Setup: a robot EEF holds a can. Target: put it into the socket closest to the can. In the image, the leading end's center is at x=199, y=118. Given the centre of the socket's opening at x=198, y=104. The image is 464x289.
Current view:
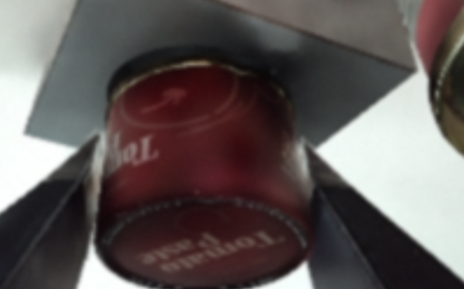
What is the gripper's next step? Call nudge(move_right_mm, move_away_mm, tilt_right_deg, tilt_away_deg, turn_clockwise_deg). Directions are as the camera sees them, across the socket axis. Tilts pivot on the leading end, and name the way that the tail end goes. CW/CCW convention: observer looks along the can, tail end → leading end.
nudge(-0.5, 0.0, -4, 6, 0)
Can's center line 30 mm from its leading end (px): x=203, y=216
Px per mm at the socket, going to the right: 3.4
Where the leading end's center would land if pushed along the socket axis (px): x=200, y=104
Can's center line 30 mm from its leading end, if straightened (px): x=194, y=221
